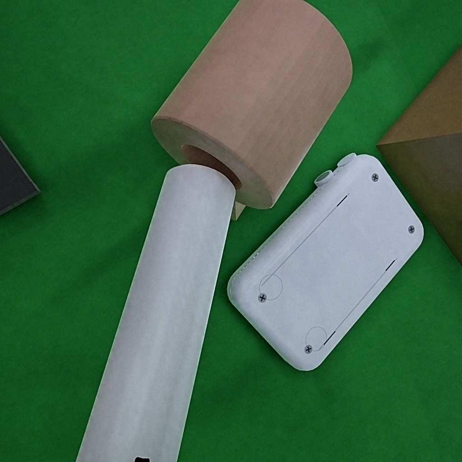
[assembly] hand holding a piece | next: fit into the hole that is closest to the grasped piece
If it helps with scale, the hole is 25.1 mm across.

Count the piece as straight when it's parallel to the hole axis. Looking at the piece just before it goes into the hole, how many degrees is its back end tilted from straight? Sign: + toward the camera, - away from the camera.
+18°
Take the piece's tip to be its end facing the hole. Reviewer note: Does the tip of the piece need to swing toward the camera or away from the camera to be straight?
The tip needs to swing 18° toward the camera.
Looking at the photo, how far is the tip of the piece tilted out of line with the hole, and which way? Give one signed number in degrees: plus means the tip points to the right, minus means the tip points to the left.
-17°
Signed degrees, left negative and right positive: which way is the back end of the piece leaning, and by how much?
+17°
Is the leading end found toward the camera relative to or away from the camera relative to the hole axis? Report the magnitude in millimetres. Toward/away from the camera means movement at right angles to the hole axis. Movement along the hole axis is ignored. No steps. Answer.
0 mm
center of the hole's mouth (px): [211, 168]
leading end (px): [201, 182]
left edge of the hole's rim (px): [180, 146]
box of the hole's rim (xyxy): [180, 144, 241, 189]
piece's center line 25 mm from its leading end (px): [183, 249]
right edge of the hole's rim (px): [241, 189]
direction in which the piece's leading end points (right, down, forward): [0.20, -0.90, 0.40]
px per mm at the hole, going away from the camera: 0.8
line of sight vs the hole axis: 74 degrees
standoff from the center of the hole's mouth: 6 mm
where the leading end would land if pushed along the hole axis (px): [211, 168]
